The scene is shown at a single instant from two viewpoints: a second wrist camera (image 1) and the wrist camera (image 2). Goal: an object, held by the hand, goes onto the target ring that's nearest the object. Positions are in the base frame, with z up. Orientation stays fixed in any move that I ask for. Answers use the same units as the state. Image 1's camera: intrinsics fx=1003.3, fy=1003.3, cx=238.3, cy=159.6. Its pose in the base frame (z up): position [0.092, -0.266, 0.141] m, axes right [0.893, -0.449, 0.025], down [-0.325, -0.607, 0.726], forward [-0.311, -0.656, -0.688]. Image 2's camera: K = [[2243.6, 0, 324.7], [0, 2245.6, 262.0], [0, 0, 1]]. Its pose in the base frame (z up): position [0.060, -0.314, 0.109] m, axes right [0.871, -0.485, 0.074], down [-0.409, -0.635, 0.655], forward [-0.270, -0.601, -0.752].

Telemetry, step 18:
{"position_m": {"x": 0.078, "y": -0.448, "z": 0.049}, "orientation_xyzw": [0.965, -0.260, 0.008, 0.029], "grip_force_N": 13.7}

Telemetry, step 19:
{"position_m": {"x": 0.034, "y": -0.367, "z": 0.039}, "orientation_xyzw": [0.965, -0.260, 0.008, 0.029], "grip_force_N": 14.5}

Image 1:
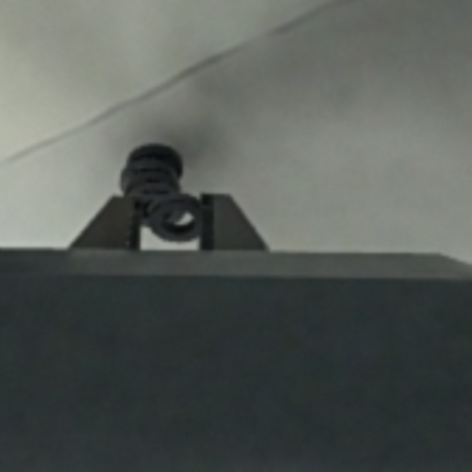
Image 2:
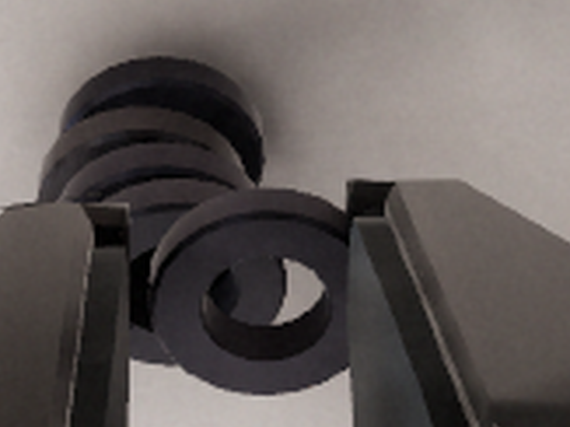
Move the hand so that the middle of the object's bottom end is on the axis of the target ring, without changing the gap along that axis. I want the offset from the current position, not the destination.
{"x": -0.005, "y": -0.001, "z": 0.000}
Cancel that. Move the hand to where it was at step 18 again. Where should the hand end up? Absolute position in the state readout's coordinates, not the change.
{"x": 0.078, "y": -0.448, "z": 0.049}
